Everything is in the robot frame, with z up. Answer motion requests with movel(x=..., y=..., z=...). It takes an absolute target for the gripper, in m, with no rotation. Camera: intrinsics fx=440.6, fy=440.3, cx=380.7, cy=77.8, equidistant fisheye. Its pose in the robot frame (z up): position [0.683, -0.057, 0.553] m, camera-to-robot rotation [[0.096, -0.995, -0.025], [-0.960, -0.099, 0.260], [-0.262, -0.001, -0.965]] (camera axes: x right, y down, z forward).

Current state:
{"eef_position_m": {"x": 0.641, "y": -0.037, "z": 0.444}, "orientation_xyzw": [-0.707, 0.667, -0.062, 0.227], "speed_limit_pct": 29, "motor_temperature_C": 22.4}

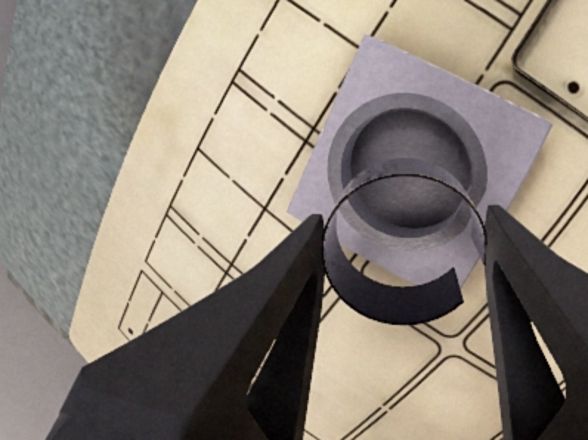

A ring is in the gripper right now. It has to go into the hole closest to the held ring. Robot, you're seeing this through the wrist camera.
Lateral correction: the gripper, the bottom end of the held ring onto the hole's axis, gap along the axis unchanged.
movel(x=0.653, y=-0.032, z=0.444)

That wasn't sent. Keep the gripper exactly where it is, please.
movel(x=0.641, y=-0.037, z=0.444)

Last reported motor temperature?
22.4 C
